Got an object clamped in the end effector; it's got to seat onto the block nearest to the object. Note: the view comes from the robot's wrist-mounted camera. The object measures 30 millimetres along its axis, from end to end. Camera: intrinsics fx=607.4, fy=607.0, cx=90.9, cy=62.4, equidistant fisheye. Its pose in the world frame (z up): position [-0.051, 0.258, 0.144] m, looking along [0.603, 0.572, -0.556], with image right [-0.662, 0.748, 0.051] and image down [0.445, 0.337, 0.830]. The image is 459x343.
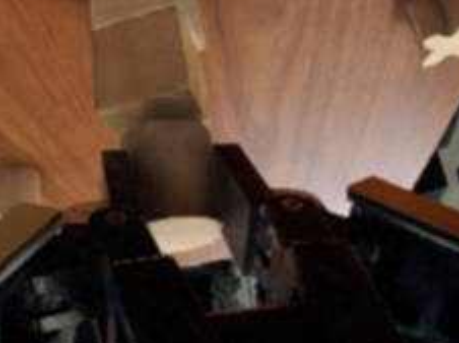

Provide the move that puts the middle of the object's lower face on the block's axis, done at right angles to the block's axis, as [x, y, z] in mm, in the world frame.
[-0.2, -3.1, 0.0]
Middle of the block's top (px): (156, 122)
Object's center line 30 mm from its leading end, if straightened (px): (175, 237)
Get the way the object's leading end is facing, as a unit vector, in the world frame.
[0.03, 0.04, -1.00]
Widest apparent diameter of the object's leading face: 94 px
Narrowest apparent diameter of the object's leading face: 46 px
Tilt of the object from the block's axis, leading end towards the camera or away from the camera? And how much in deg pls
Away, 2.9°
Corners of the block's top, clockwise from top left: (92, 112), (189, 88), (213, 131), (127, 151)
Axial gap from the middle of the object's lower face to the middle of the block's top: 5.6 mm
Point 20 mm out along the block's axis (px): (163, 184)
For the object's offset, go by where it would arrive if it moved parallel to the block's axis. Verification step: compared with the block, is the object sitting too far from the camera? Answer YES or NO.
YES
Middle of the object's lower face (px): (164, 142)
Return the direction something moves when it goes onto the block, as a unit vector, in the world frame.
[0.00, 0.00, -1.00]
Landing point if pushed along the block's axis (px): (162, 125)
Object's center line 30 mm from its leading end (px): (175, 235)
